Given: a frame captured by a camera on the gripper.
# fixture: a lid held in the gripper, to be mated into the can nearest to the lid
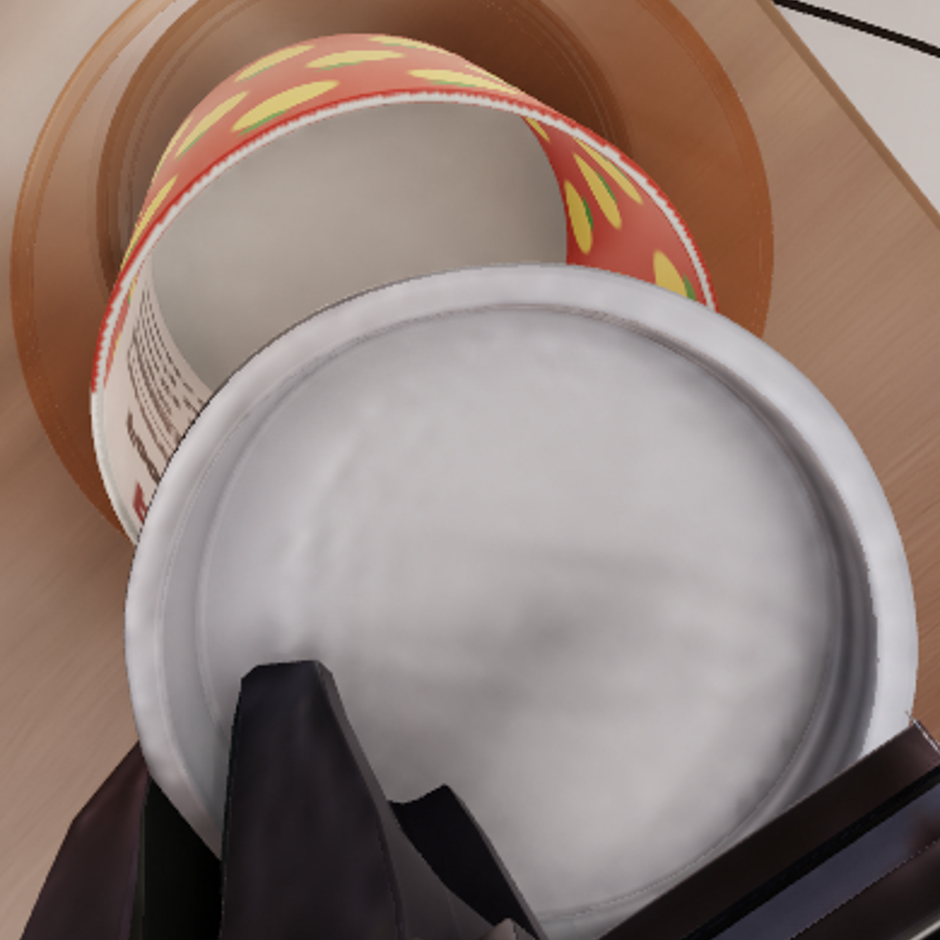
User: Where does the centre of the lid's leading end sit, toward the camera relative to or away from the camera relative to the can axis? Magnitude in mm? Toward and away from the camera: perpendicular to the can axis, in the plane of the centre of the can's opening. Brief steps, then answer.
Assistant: Leading end at [512, 617], can at [424, 414]
Gap along the axis ≈ 13.6 mm
Pushed straight in, it lands at [481, 540]
Its miss has a component of 137.3 px away from the camera
Scale that way ≈ 8.61 px/mm
Offset = 137.3 / 8.61 = 15.9 mm
Answer: away, 15.9 mm

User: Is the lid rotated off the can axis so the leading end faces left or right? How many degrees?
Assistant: right, 6 degrees

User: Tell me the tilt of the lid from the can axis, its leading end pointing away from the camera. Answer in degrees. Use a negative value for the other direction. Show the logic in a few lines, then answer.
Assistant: Leading end at [512, 617]
10 mm back along its center line: [516, 661]
If it were straight, that would be at [540, 688]
The difference has a component of 29.6 px toward the camera
At about 9.38 px/mm, that's 29.6 / 9.38 = 3.2 mm
Its rear end leans asin(3.2 / 10) = 19° that way, so its leading end points away from the camera
Answer: +19

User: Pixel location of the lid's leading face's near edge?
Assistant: [406, 313]

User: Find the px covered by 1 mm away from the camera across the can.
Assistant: 9.2

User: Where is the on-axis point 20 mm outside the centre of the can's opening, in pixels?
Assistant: [464, 519]

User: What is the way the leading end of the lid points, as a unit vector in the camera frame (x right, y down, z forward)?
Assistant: [0.01, -0.14, 0.99]

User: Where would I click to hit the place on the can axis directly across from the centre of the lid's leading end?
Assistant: [450, 481]
